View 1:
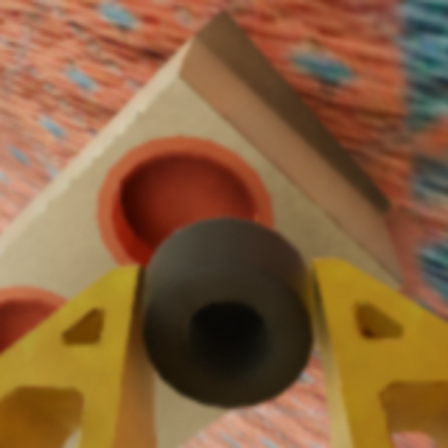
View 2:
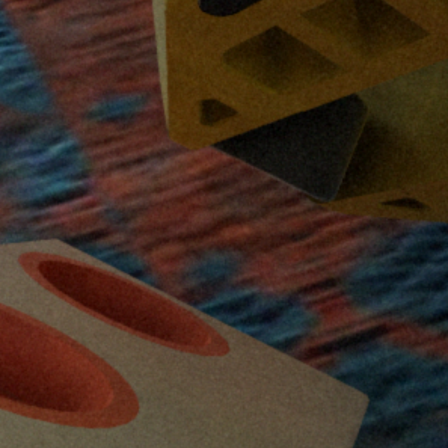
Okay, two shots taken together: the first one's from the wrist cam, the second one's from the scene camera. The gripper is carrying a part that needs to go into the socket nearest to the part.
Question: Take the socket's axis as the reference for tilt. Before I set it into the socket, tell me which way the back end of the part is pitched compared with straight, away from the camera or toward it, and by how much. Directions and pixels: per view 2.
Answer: Away from the camera by 3°

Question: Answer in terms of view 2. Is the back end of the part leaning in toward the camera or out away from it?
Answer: away

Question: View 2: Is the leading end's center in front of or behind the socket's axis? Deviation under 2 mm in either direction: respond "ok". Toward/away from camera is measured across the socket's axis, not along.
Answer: Behind

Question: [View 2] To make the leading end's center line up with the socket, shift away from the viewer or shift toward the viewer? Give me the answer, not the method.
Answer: Toward

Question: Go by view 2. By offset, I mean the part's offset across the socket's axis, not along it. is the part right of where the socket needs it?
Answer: yes

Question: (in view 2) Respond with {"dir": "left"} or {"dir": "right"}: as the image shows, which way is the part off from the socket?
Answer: {"dir": "right"}
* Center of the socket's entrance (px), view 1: [183, 219]
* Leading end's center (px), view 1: [227, 290]
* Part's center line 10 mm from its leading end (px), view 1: [226, 326]
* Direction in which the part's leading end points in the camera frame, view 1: [0.13, -0.34, 0.93]
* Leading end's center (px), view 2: [248, 165]
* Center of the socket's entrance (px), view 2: [125, 301]
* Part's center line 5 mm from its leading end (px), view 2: [264, 131]
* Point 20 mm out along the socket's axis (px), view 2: [184, 170]
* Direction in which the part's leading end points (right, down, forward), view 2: [-0.42, 0.87, 0.24]
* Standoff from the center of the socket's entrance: 23.9 mm
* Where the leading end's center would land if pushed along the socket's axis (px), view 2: [176, 317]
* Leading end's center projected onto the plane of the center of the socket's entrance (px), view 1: [234, 220]
